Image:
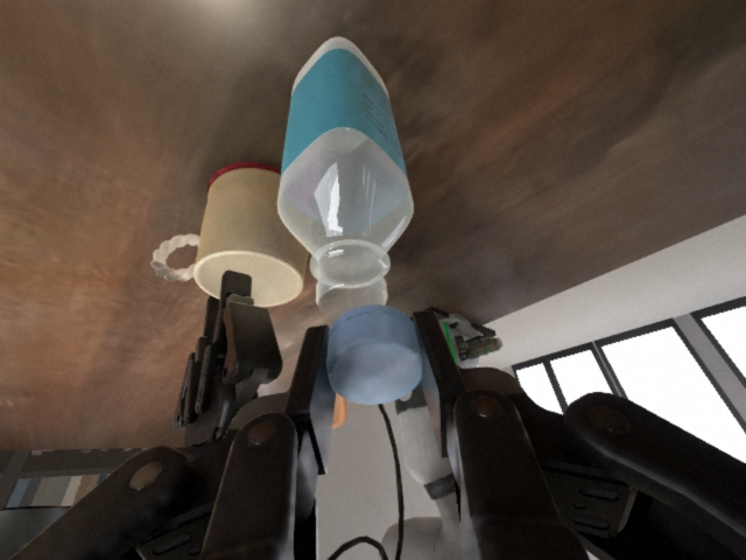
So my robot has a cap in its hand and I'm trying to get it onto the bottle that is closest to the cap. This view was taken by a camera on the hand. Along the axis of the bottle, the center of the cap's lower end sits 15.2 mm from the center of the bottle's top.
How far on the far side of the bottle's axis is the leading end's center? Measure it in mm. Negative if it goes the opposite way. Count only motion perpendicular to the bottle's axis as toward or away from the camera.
0
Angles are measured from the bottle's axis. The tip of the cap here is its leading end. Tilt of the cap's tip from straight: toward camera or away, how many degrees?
Away, 24.0°
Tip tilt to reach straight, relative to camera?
24.0° toward the camera.
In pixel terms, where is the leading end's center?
[372, 339]
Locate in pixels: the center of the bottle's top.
[352, 302]
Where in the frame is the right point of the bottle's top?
[388, 299]
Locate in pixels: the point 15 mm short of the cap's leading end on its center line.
[375, 374]
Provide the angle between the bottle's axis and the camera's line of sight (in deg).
61.0°
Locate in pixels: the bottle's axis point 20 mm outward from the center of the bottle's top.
[355, 354]
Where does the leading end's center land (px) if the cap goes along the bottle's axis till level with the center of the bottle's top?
[369, 300]
